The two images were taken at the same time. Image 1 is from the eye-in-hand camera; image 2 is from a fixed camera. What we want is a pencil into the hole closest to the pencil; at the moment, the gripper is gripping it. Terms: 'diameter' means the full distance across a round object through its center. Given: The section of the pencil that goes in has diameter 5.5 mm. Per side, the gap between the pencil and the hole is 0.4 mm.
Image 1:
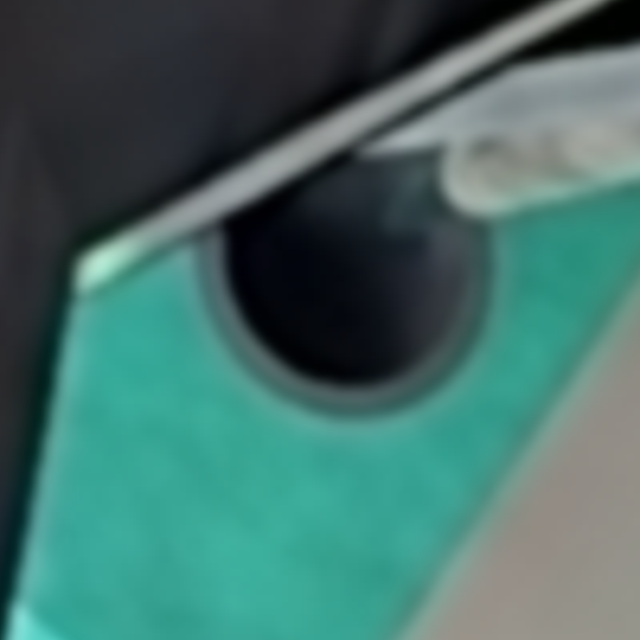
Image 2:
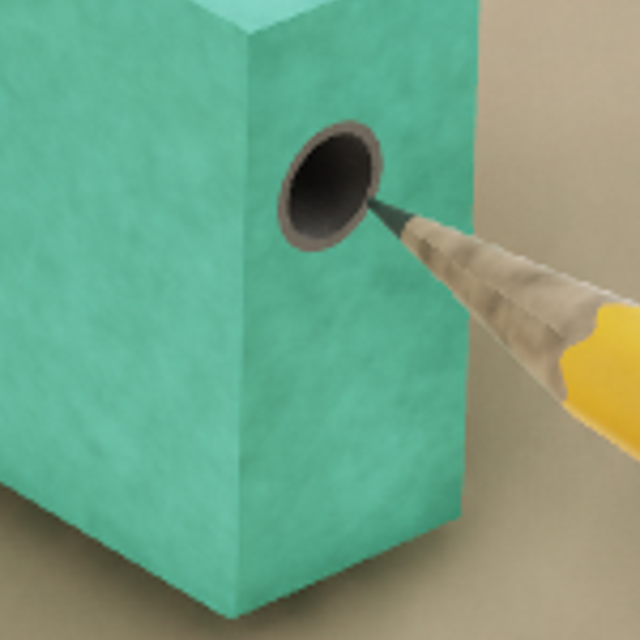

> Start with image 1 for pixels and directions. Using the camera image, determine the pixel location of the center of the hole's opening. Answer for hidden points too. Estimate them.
x=345, y=254

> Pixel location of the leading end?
x=391, y=224

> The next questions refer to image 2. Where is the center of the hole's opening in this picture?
x=330, y=186

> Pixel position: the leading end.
x=368, y=201

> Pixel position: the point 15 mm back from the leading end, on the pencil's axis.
x=548, y=321

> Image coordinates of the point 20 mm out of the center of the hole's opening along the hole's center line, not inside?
x=579, y=324

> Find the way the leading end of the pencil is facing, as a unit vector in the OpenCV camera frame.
[-0.67, -0.46, 0.58]

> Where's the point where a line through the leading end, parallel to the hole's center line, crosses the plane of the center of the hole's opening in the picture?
x=332, y=181

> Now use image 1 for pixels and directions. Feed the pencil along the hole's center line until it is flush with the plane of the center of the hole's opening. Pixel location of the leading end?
x=334, y=258

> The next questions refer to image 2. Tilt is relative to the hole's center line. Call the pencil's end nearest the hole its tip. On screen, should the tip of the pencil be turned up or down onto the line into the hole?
down

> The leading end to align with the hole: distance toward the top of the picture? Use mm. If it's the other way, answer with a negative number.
-0.3
